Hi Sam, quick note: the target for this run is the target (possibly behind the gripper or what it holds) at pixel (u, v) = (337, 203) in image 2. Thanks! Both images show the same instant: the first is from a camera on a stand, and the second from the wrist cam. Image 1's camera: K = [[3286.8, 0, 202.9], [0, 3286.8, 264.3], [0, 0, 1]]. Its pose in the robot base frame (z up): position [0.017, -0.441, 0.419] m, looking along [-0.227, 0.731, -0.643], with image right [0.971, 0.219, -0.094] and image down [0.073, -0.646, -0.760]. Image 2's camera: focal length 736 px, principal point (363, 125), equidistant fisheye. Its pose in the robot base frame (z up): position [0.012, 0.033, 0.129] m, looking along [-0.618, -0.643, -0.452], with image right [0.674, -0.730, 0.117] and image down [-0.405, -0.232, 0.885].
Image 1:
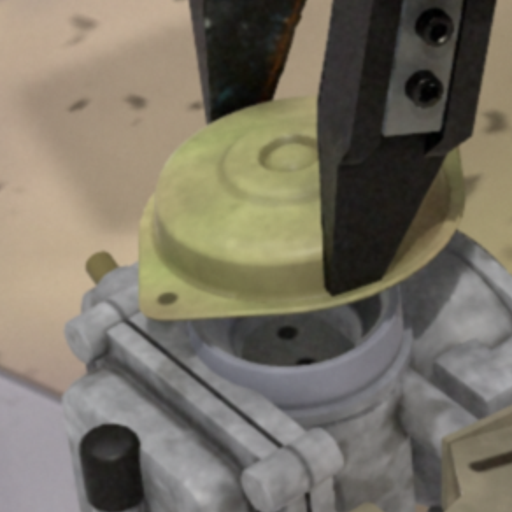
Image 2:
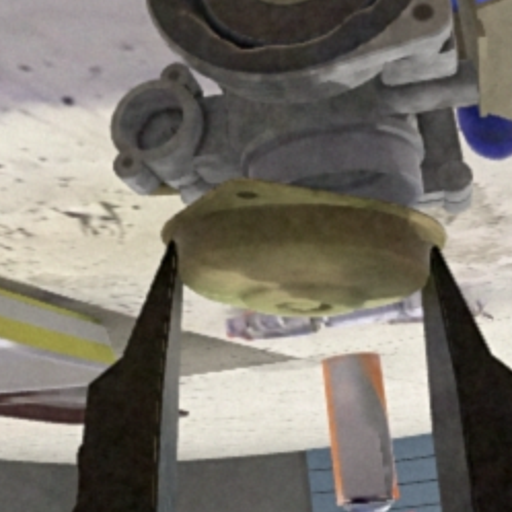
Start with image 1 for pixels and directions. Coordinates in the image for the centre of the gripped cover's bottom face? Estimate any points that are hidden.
(301, 214)
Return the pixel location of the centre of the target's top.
(293, 299)
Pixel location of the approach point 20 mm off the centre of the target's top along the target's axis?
(283, 202)
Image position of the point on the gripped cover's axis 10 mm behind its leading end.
(292, 163)
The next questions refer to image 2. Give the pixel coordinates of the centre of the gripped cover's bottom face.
(303, 242)
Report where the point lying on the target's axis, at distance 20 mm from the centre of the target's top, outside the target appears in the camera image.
(348, 302)
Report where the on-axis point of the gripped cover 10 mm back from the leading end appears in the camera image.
(303, 295)
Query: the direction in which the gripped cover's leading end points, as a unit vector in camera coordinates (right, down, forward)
[-0.02, -0.90, 0.44]
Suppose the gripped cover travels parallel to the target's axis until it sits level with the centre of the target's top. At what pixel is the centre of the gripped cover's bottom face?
(299, 195)
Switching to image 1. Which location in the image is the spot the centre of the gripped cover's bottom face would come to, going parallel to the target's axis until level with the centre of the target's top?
(305, 260)
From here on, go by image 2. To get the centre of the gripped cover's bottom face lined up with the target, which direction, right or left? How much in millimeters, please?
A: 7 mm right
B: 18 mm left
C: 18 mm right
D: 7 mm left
A
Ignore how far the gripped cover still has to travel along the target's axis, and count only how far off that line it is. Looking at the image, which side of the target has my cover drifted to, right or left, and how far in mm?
Left, 7 mm
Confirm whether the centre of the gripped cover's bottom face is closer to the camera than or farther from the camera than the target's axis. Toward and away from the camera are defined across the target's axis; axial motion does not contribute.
Closer
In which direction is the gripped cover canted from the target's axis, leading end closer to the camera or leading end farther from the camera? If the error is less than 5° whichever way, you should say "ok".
ok
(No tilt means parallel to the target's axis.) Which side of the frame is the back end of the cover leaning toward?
Left
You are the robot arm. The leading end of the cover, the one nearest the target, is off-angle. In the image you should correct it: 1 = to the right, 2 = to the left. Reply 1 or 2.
2
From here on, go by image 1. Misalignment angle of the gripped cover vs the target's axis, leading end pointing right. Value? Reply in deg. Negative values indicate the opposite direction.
3.6
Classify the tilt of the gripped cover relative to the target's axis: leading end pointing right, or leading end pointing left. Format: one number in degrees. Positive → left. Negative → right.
-3.6
